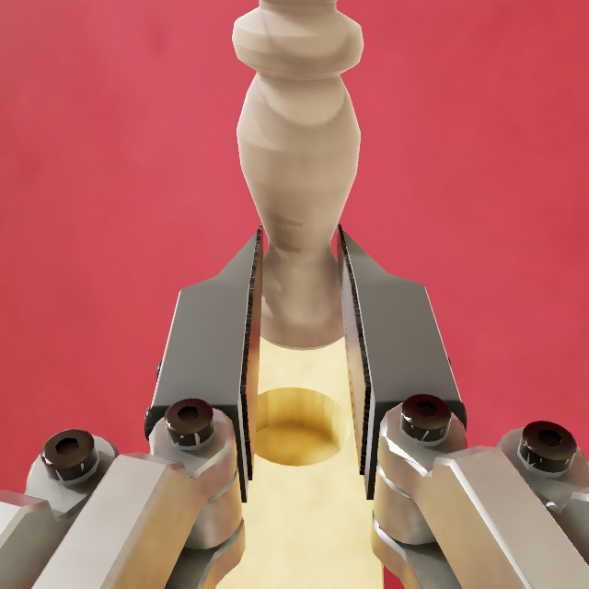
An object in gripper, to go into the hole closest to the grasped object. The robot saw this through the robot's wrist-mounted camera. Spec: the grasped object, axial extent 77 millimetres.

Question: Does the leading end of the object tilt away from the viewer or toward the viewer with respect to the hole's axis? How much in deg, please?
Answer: toward, 2°

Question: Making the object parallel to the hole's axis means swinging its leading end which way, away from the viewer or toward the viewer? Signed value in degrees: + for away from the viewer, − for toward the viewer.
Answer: 2

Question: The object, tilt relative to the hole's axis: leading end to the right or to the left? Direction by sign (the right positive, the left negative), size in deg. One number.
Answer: 0

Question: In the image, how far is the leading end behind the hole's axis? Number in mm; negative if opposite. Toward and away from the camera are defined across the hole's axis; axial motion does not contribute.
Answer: 9.2

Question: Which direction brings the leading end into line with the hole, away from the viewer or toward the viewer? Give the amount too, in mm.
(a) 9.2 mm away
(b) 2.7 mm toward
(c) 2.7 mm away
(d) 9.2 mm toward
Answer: d

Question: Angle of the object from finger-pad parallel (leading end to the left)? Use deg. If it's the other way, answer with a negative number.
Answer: 3

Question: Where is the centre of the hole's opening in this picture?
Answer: (293, 423)

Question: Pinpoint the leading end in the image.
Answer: (299, 324)

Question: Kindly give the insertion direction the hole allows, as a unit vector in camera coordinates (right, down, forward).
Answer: [-0.04, 0.80, 0.60]

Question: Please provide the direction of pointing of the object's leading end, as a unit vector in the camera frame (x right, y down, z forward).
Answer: [-0.03, 0.82, 0.57]

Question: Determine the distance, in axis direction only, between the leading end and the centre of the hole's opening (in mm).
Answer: 22.4 mm

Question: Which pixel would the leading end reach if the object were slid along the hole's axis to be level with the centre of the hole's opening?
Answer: (296, 395)
